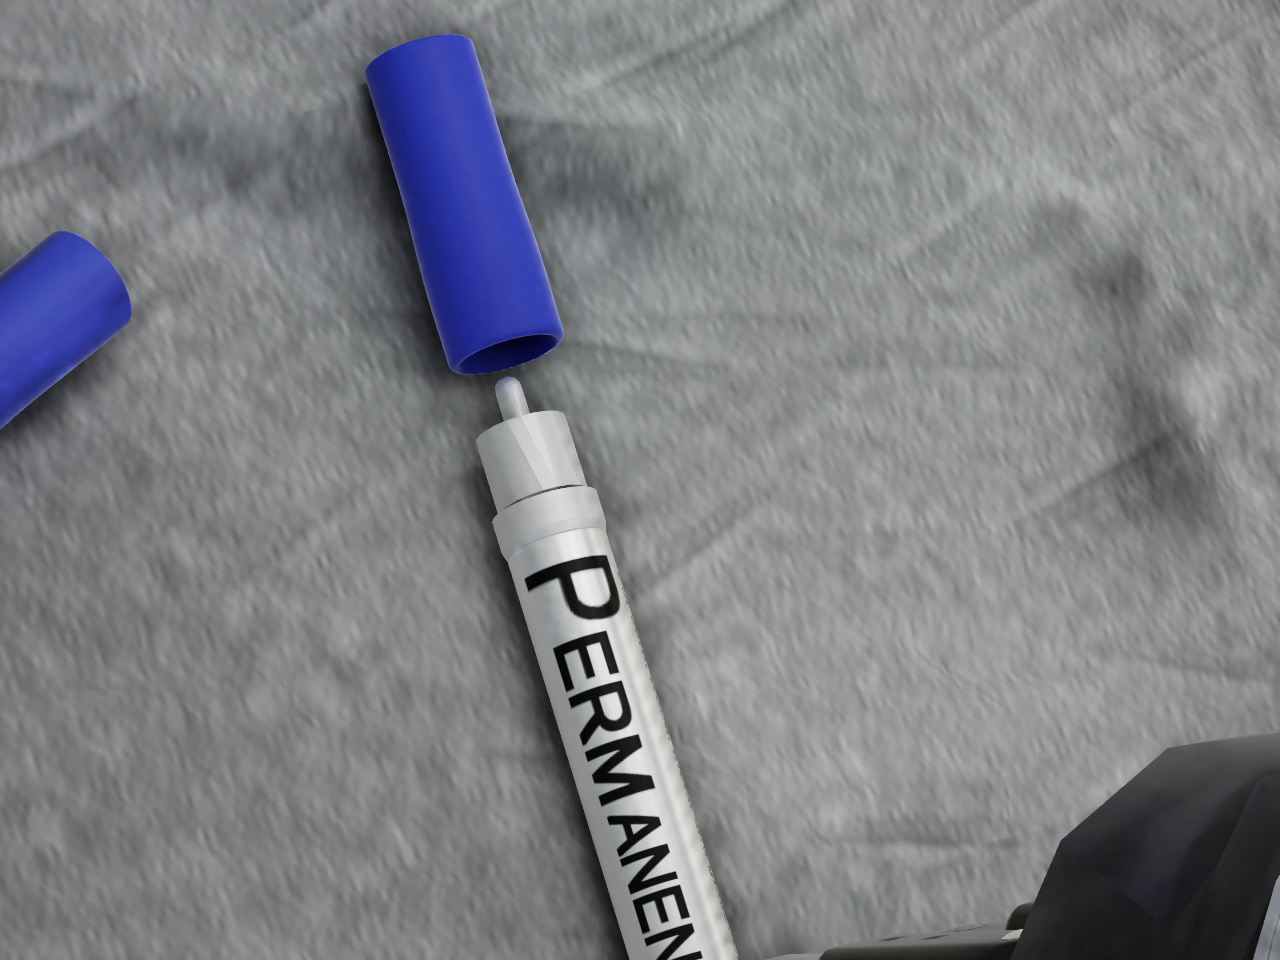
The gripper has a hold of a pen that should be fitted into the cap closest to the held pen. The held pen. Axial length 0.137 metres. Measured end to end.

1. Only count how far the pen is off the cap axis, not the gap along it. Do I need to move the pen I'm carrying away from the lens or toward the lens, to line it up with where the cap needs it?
I need to move it toward the lens.

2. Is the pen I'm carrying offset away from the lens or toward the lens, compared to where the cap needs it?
It's offset away from the lens.

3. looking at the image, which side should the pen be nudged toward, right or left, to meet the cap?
right

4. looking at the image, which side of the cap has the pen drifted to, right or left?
left

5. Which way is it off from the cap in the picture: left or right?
Left
